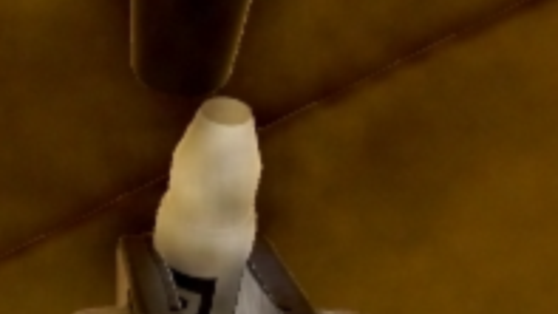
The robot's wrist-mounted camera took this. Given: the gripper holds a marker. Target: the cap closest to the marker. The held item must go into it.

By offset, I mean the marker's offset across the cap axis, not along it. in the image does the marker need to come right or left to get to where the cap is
left

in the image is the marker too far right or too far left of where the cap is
too far right

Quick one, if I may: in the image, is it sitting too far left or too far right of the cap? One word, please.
right

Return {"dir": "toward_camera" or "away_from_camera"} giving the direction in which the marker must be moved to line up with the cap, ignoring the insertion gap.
{"dir": "away_from_camera"}
